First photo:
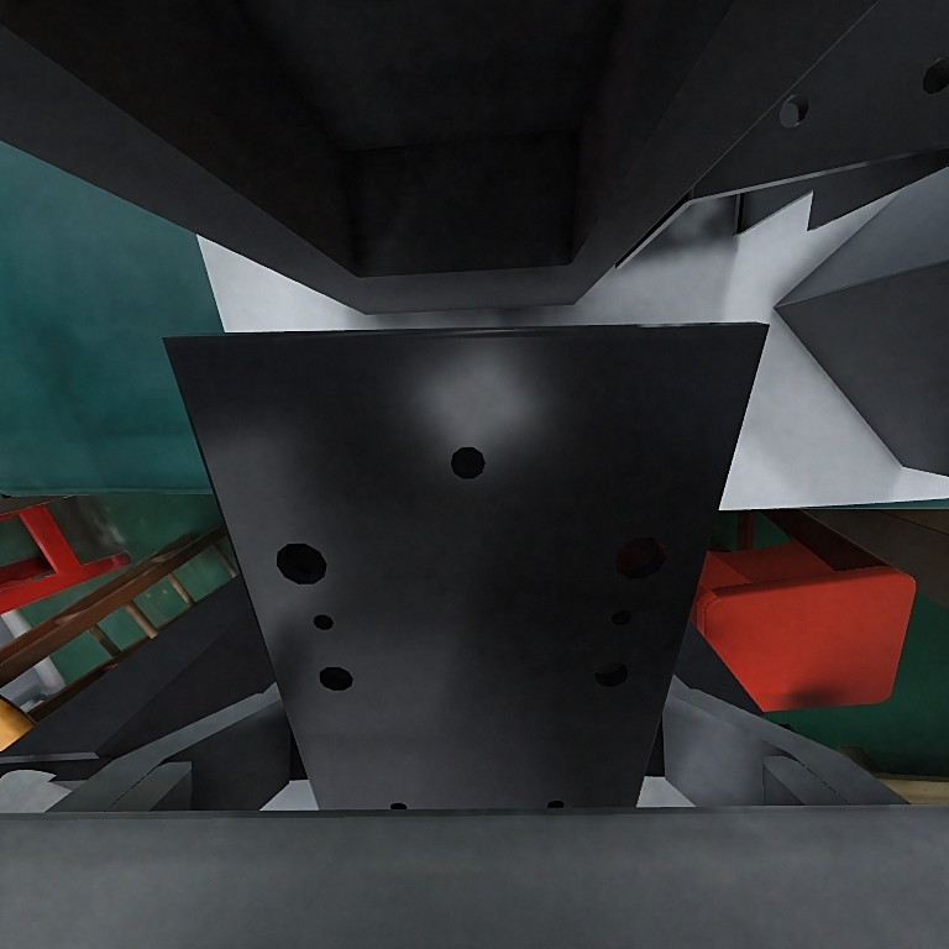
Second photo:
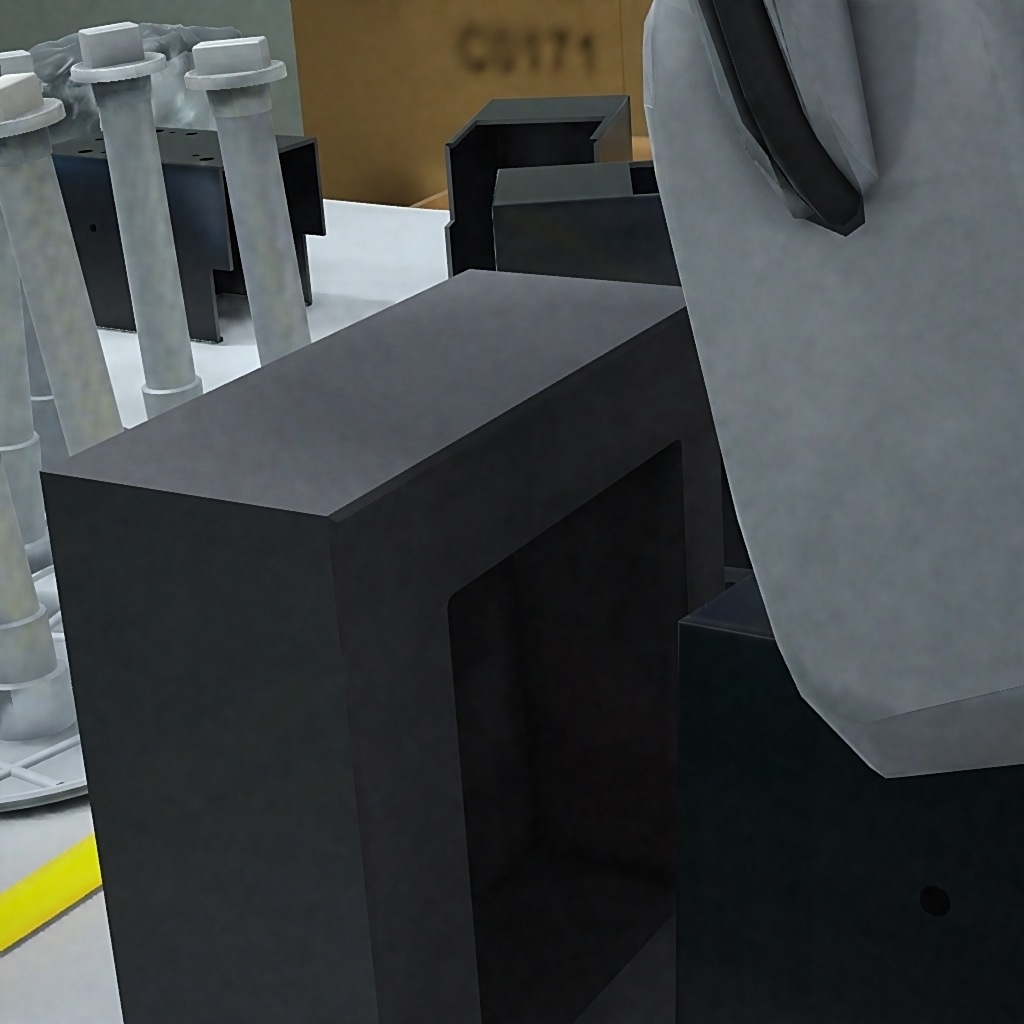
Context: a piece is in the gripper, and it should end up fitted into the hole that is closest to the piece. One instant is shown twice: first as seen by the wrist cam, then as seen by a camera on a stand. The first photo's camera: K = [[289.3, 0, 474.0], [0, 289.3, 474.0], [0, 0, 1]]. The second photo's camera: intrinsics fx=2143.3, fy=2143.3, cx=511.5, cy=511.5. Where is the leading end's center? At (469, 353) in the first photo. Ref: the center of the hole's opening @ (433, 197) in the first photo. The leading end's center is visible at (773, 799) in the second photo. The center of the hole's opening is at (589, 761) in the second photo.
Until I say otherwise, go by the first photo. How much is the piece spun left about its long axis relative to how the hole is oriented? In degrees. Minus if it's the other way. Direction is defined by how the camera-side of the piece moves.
-5
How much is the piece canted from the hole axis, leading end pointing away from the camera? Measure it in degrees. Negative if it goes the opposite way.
0
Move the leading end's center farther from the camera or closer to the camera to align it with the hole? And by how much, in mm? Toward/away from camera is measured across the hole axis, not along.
closer, 2.4 mm
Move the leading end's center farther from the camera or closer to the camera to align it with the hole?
closer
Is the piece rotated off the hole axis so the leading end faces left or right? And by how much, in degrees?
0°
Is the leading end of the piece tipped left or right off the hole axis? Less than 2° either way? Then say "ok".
ok
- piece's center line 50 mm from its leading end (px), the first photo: (473, 549)
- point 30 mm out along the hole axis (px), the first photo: (443, 371)
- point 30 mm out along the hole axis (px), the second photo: (780, 801)
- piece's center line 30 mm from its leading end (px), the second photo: (979, 845)
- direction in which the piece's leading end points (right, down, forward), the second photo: [-0.86, -0.14, 0.50]
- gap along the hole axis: 26.4 mm
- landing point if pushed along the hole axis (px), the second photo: (608, 764)
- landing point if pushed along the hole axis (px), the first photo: (465, 205)
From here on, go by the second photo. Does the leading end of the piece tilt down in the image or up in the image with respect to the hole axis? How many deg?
up, 1°
